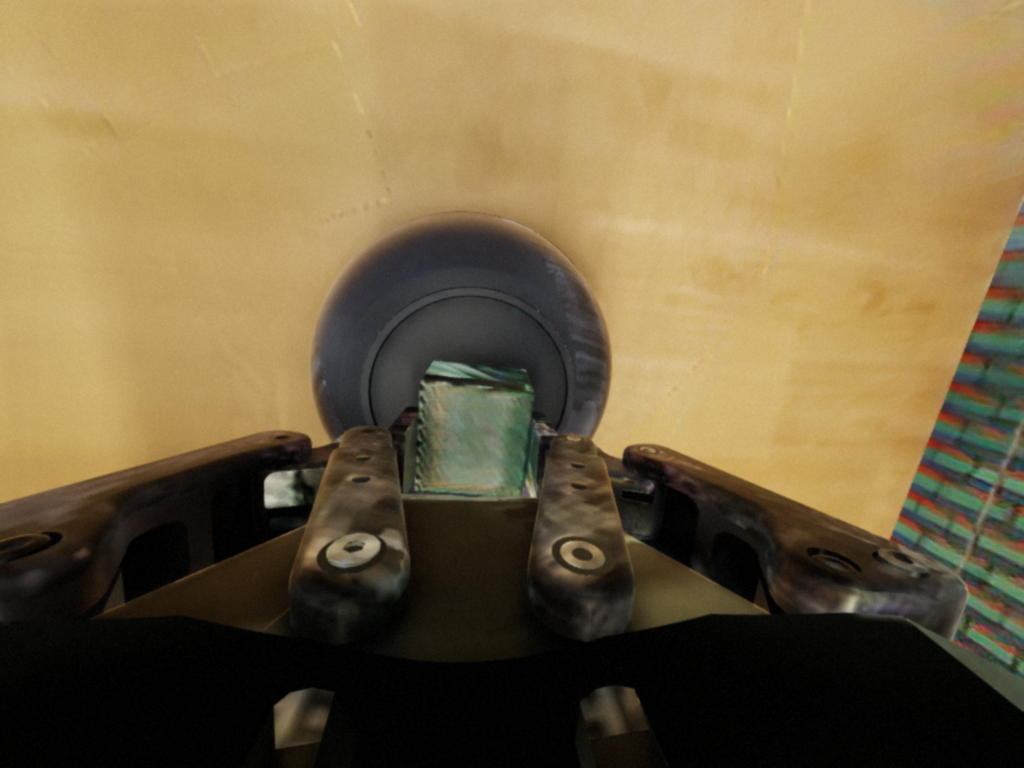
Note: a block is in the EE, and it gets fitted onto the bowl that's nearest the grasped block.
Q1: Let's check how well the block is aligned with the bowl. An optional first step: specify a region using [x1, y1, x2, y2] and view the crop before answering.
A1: [190, 100, 690, 600]
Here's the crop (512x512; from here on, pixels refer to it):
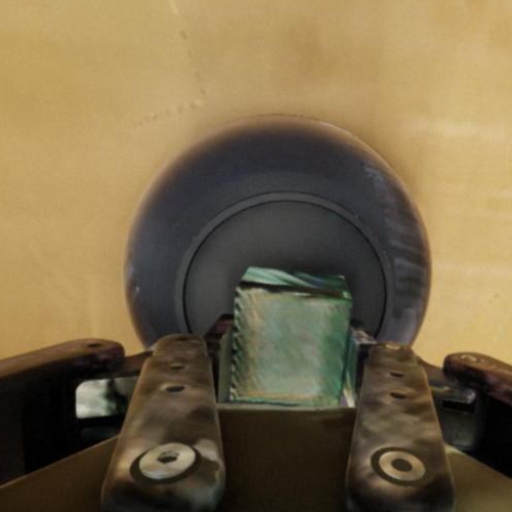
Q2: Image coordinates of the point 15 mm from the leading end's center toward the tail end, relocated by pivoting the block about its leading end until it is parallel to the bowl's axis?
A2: (296, 333)
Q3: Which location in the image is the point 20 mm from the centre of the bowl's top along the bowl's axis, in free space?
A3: (294, 316)
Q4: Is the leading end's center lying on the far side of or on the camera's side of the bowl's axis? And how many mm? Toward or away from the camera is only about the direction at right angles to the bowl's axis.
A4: 4.8 mm to the far side
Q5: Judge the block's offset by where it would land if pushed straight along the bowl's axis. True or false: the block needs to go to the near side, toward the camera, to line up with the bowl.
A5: True
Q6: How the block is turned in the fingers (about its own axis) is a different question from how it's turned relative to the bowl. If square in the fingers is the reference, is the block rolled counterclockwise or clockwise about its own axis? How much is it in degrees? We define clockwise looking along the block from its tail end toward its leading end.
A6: 1.7° clockwise
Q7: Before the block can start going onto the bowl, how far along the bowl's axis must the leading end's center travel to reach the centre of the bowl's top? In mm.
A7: 9.9 mm
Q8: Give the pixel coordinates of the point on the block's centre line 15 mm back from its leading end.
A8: (292, 334)
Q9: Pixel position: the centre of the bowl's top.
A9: (291, 301)
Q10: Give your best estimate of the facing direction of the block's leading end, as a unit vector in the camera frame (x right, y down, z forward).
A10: [-0.07, -0.27, 0.96]
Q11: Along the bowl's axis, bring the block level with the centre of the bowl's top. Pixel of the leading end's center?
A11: (292, 312)
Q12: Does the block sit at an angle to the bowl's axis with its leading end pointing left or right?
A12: right
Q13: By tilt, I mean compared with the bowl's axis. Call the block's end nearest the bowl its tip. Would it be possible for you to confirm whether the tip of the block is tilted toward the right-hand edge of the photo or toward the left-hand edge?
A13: It is tilted toward the right-hand edge.
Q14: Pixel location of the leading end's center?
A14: (293, 319)
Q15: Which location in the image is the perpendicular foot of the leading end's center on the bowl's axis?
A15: (292, 308)
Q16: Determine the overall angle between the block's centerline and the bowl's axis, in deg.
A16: 5.1
